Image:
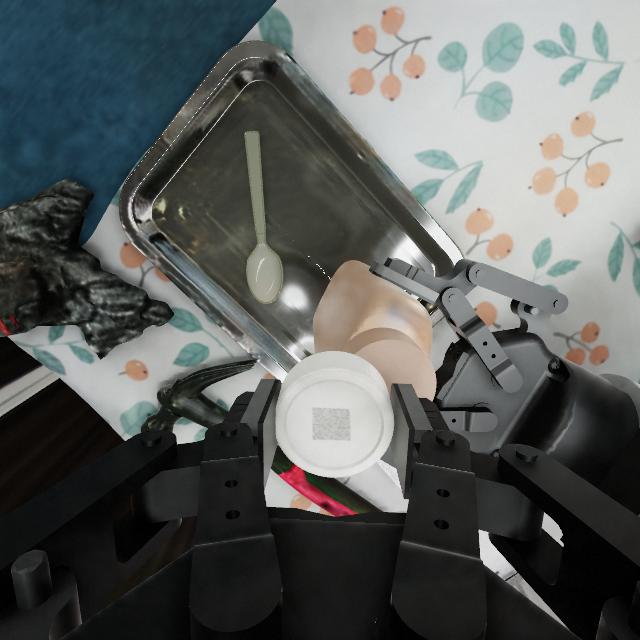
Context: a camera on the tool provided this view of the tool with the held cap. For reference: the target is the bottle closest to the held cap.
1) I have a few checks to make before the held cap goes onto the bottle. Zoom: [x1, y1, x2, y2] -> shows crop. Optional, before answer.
[200, 230, 500, 530]
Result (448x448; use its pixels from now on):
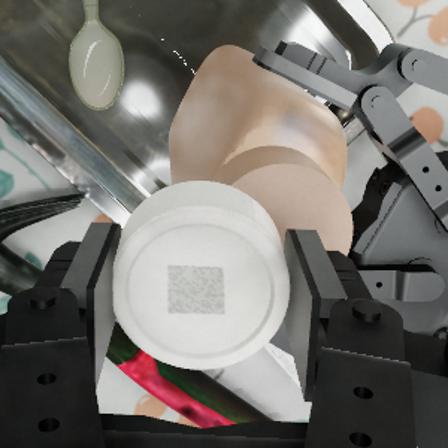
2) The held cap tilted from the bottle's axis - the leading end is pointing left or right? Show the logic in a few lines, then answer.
Leading end at [199, 258]
10 mm back along its center line: [199, 276]
If it were straight, that would be at [202, 275]
The difference has a component of 3.0 px left
At about 4.23 px/mm, that's 3.0 / 4.23 = 0.7 mm
Its back end leans asin(0.7 / 10) = 4° that way, so its leading end points right
Final answer: Right
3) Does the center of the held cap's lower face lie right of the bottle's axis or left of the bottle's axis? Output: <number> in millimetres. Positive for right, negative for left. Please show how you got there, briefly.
Leading end at [199, 258], bottle at [281, 233]
Gap along the axis ≈ 2.9 mm
Pushed straight on, it lands at [199, 253]
Its miss has a component of 84.6 px left
Scale that way ≈ 3.92 px/mm
Offset = 84.6 / 3.92 = 21.6 mm
Final answer: -21.6
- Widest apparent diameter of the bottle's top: 145 px
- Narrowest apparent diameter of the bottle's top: 134 px
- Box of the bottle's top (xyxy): [210, 164, 352, 298]
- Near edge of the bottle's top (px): [261, 166]
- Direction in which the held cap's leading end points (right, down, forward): [0.03, -0.25, 0.97]
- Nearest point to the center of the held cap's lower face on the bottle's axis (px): [283, 237]
